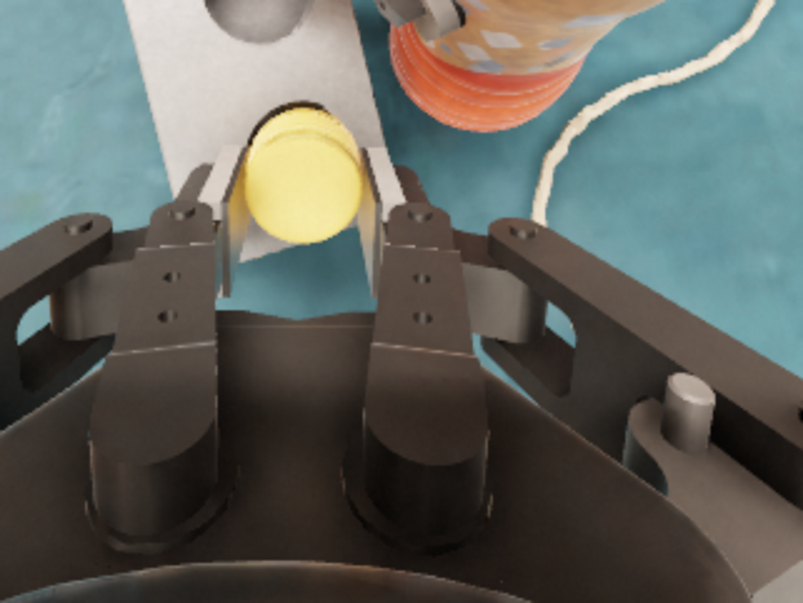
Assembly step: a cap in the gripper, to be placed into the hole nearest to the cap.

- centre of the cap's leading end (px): (304,161)
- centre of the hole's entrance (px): (301,157)
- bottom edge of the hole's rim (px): (301,214)
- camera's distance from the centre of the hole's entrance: 17.3 cm
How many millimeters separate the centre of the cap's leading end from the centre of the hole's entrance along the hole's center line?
Hard to tell when looking along the axis: roughly 4 to 22 mm. A look from the side would help.
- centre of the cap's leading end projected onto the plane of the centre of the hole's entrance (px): (299,157)
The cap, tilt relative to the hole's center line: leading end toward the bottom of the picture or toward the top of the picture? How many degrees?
up, 11°
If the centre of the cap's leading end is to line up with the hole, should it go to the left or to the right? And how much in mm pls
right, 1 mm
